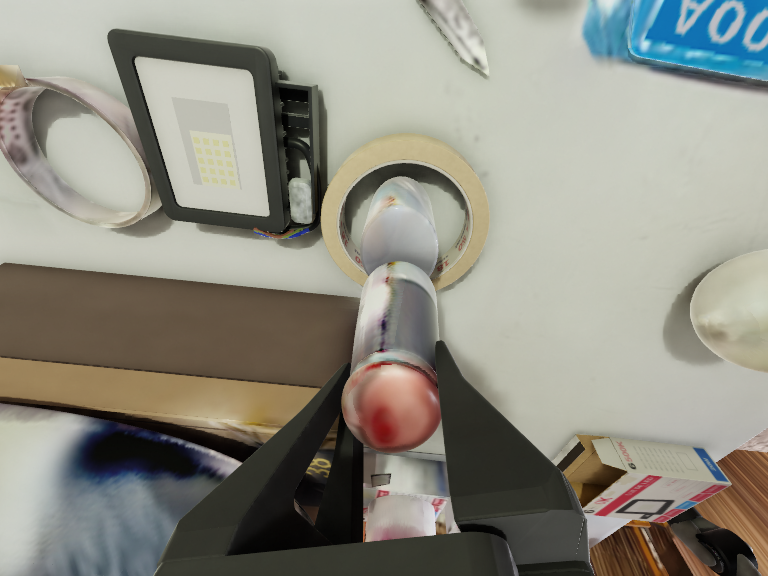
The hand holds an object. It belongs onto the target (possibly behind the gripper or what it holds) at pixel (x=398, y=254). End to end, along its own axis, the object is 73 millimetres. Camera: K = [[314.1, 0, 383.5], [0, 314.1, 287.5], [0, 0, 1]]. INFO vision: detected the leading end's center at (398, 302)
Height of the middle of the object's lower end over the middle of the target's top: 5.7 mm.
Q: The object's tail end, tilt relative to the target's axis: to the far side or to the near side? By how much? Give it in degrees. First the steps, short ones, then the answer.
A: If it were straight, the object would be seen about 39° from end-on
It's seen about 35° from end-on
Its tail end leans 39 - 35 = 4° to the near side, so its leading end points to the far side
Answer: near side, 4°

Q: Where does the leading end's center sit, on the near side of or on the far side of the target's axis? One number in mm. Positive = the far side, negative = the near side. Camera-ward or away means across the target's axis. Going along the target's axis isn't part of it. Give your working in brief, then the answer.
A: Leading end at (398, 302), target at (398, 254)
Gap along the axis ≈ 5.7 mm
Pushed straight on, it lands at (398, 296)
Its miss has a component of 41.5 px to the far side
Scale that way ≈ 1.59 px/mm
Offset = 41.5 / 1.59 = 26.1 mm
Answer: +26.1

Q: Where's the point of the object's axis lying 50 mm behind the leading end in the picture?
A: (395, 375)

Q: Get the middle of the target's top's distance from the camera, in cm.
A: 15.7 cm

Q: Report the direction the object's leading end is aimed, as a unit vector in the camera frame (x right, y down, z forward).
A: [0.06, -0.54, 0.84]

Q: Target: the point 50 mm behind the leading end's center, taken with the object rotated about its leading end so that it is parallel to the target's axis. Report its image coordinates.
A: (395, 380)

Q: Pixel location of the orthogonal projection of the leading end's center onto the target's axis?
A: (398, 260)

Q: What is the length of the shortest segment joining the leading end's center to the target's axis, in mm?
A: 26.1 mm
